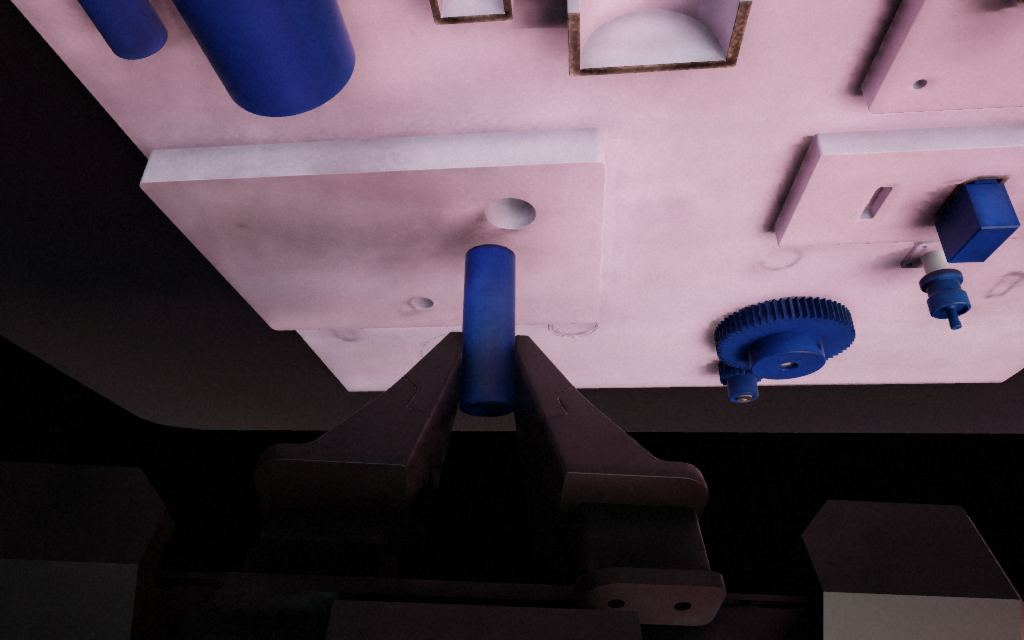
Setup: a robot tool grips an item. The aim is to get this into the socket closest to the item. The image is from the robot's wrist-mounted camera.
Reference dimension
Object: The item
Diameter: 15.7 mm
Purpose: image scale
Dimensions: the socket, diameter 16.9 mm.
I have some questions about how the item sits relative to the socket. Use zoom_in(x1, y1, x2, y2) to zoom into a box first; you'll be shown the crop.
zoom_in(330, 120, 680, 470)
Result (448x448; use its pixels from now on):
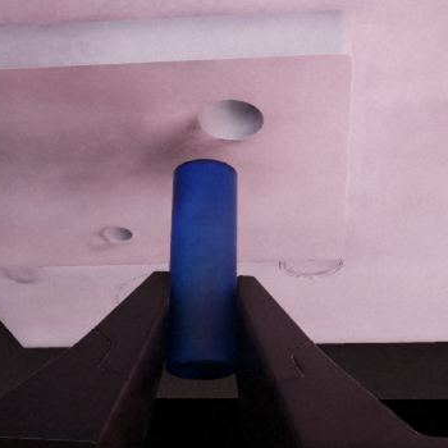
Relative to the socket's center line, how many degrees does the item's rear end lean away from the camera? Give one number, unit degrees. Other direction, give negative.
4
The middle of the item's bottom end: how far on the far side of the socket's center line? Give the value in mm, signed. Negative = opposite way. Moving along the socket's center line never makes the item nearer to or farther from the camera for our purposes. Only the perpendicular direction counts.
-8
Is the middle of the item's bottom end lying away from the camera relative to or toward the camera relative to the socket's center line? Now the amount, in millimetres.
Toward, 8 mm
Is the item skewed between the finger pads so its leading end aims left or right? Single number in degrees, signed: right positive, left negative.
-2
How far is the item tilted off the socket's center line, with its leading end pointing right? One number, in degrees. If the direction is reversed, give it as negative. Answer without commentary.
-1
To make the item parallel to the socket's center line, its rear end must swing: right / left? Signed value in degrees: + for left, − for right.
1
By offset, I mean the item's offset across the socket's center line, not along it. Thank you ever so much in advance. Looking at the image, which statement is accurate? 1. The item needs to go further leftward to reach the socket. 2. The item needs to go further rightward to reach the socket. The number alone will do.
2
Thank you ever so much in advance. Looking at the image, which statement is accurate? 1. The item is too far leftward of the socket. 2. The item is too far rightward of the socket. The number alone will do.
1
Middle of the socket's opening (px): (231, 120)
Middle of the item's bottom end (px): (205, 173)
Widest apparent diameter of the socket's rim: 63 px
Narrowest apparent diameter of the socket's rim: 39 px
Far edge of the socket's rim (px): (230, 139)
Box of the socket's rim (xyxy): [199, 100, 263, 139]
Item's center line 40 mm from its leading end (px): (201, 331)
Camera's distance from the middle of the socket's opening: 22.1 cm
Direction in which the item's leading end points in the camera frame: [0.01, -0.92, 0.39]
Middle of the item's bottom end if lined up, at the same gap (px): (229, 191)
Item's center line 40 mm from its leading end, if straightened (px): (199, 326)
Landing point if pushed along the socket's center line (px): (208, 101)
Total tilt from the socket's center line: 4°
